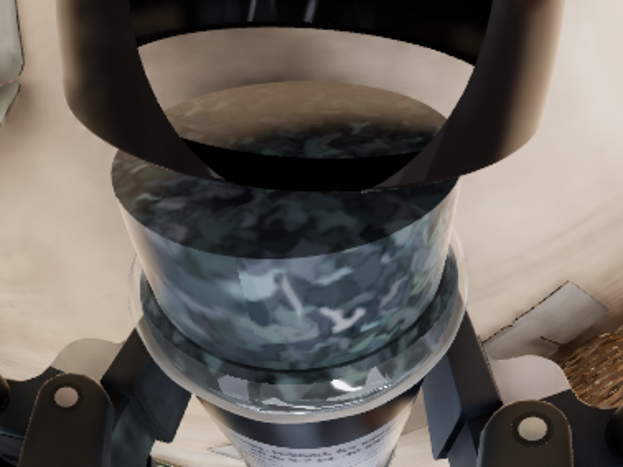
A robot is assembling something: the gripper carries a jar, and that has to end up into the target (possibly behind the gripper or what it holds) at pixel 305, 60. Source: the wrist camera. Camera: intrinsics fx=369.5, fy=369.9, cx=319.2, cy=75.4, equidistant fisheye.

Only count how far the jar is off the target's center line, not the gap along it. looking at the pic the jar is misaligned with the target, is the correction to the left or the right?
to the right
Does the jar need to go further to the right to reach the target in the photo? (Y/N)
Y
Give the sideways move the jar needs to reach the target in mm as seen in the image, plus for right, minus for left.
+1.9 mm
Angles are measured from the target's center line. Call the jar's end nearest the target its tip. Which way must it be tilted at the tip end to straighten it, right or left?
right
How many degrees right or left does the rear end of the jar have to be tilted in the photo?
5.6° left.
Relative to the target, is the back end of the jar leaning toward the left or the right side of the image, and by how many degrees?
Toward the right side, 5.6 degrees
